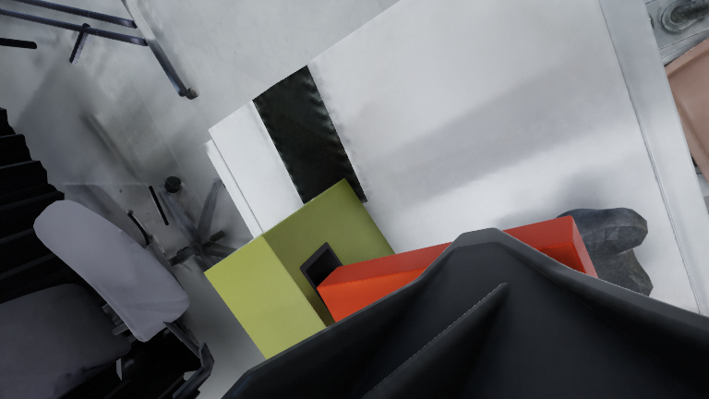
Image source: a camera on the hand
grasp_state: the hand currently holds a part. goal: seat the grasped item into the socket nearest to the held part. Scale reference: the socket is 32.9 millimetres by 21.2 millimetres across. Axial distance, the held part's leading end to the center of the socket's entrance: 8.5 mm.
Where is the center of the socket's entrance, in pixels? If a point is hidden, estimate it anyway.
(336, 287)
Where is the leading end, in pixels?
(341, 303)
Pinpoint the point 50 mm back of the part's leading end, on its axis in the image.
(447, 291)
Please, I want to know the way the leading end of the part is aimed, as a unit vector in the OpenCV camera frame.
[-0.73, 0.29, 0.62]
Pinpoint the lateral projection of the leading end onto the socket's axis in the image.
(349, 281)
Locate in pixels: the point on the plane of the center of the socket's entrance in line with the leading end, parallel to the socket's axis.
(328, 308)
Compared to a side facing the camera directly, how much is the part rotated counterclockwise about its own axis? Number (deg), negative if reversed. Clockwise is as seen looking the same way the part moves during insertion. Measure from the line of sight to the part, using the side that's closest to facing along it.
33
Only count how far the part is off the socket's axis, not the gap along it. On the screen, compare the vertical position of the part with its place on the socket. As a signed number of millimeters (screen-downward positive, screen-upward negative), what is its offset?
+7.6 mm
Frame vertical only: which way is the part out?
Toward the bottom
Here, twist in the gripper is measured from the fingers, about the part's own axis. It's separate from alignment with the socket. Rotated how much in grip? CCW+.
-6°
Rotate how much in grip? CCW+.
+6°
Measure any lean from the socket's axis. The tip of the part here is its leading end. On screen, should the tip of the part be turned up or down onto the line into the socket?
down
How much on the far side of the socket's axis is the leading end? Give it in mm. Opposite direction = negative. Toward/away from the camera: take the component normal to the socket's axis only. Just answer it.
-9.9
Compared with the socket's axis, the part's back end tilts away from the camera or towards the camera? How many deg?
Towards, 4 deg
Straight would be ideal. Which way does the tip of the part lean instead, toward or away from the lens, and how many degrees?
Away from the lens, 4°
